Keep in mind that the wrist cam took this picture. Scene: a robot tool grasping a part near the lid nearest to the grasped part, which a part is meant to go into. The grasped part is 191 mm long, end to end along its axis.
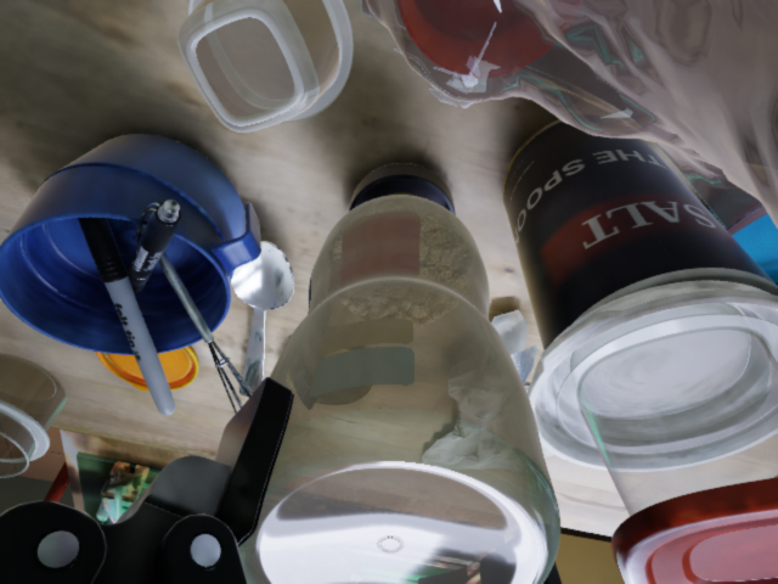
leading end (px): [400, 240]
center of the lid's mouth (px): [401, 224]
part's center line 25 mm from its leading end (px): [400, 258]
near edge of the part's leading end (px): [401, 192]
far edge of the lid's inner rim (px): [400, 264]
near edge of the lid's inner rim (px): [402, 178]
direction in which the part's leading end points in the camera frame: [0.03, -0.49, 0.87]
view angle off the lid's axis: 31.8 degrees
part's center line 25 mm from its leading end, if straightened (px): [400, 266]
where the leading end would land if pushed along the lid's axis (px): [401, 228]
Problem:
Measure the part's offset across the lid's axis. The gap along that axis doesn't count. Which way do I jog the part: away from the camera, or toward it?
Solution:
toward
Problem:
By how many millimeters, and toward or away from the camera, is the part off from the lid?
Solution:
2.7 mm away from the camera.
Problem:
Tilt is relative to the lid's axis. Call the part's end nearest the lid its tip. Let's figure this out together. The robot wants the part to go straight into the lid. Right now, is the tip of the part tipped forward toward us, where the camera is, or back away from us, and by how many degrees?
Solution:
Back away from us, 10.6 degrees.
